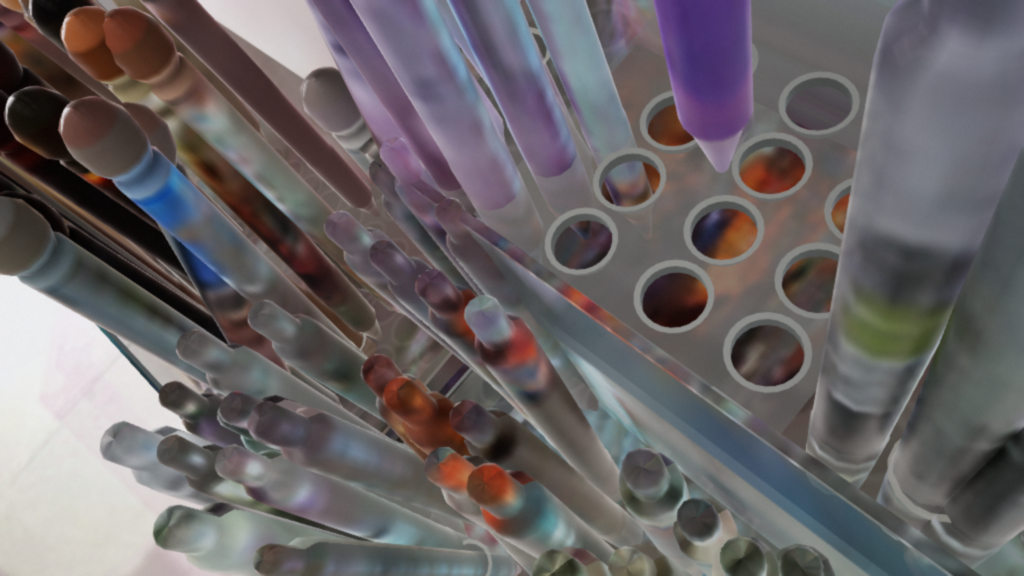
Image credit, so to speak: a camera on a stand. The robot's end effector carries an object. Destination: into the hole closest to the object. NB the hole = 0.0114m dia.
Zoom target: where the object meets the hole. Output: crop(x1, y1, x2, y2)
crop(540, 30, 820, 310)
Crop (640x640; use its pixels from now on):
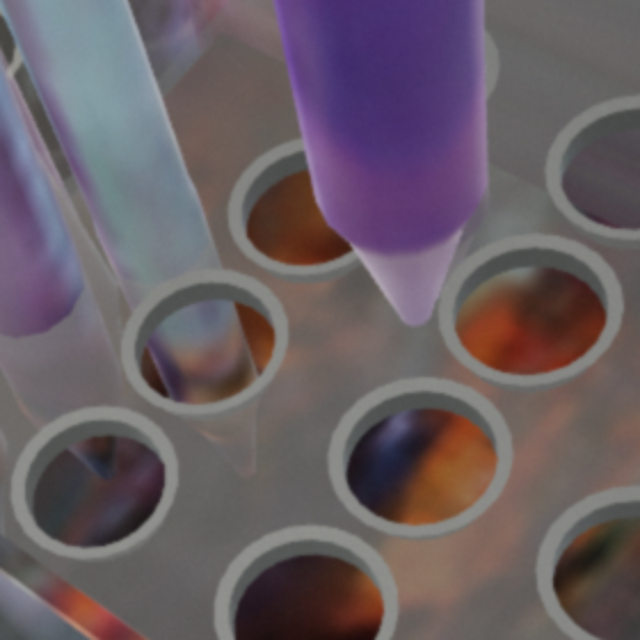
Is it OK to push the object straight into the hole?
Yes. It's lined up and straight, so guide it straight in.
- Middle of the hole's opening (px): [419, 455]
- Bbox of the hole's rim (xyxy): [342, 389, 498, 523]
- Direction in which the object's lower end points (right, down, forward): [0.28, 0.42, 0.86]
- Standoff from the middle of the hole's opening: 17 mm
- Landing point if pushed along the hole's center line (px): [431, 440]
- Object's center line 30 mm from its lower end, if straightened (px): [381, 32]
